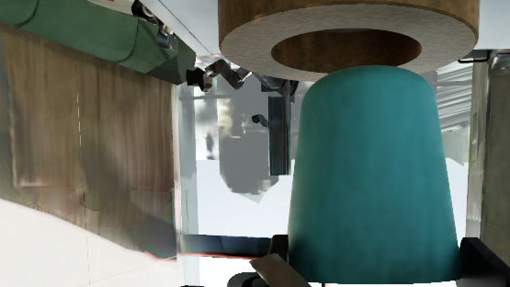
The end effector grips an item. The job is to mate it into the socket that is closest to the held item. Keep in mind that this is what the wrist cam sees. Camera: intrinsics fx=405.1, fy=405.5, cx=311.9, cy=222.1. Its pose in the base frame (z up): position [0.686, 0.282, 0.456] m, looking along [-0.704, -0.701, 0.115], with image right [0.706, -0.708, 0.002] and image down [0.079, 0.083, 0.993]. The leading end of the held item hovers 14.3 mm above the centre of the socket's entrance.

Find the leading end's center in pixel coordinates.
[366, 85]
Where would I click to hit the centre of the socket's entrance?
[345, 55]
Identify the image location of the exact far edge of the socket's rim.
[346, 73]
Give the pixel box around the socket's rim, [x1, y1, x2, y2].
[270, 28, 421, 73]
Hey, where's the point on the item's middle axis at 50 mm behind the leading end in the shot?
[368, 197]
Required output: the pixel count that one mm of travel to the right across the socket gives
2.2
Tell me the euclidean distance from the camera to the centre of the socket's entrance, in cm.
19.9 cm
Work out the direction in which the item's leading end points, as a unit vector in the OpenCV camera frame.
[-0.01, -1.00, 0.05]
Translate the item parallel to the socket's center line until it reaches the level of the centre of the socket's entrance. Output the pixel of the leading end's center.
[367, 52]
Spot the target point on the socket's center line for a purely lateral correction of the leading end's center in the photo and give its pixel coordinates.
[345, 87]
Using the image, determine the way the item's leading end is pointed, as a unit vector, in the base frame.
[-0.12, -0.11, -0.99]
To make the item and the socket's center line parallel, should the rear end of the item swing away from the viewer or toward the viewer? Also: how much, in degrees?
away, 9°
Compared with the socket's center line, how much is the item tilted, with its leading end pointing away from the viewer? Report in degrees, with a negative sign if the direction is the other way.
9
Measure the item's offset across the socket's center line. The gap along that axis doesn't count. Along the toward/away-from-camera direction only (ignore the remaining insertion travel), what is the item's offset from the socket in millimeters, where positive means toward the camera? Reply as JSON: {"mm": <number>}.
{"mm": 3.2}
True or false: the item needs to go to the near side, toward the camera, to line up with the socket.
False
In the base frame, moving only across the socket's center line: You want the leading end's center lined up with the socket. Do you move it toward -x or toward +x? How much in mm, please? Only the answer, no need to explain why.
-x, 9.6 mm
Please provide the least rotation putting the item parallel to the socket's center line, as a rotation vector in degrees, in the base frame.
[6, -7, 0]
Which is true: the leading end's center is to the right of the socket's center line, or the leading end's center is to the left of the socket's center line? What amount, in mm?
right, 9.7 mm
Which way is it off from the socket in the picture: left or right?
Right
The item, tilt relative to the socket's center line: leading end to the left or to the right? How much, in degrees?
left, 1°
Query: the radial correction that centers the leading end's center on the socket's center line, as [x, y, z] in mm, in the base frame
[-9.6, 3.7, 0.0]
